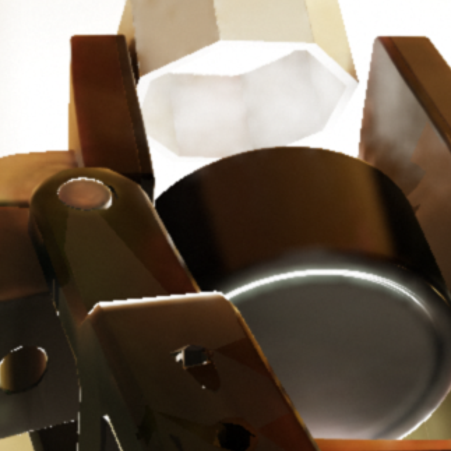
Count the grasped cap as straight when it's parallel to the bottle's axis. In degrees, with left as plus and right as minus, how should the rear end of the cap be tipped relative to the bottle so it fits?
+3.4°

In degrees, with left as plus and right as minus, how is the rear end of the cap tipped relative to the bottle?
-3.4°

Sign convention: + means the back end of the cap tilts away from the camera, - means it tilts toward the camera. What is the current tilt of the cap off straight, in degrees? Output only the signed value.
-17.2

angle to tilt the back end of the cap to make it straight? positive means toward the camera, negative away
-17.2°
